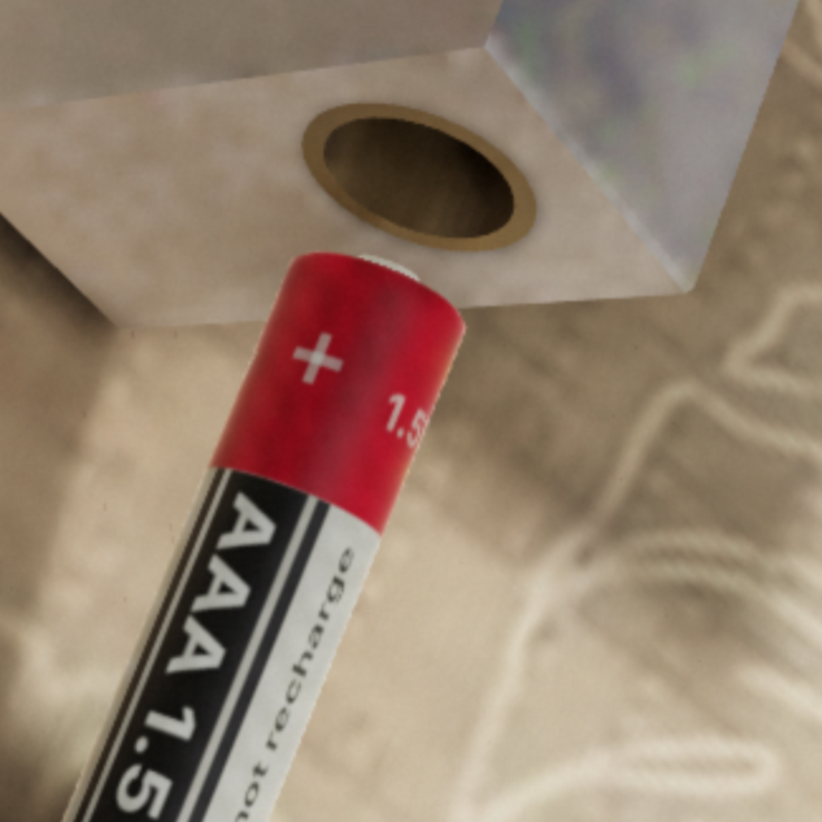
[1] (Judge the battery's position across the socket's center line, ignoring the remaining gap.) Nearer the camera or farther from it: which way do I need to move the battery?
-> Farther from it.
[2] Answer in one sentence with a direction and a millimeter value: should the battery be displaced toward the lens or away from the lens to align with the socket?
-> It should be displaced 3.8 mm away from the lens.
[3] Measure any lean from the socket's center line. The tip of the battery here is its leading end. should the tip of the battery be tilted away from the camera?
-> yes
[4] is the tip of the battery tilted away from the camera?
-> no
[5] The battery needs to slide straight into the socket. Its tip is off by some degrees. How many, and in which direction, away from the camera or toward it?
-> 13.9 degrees, toward the camera.
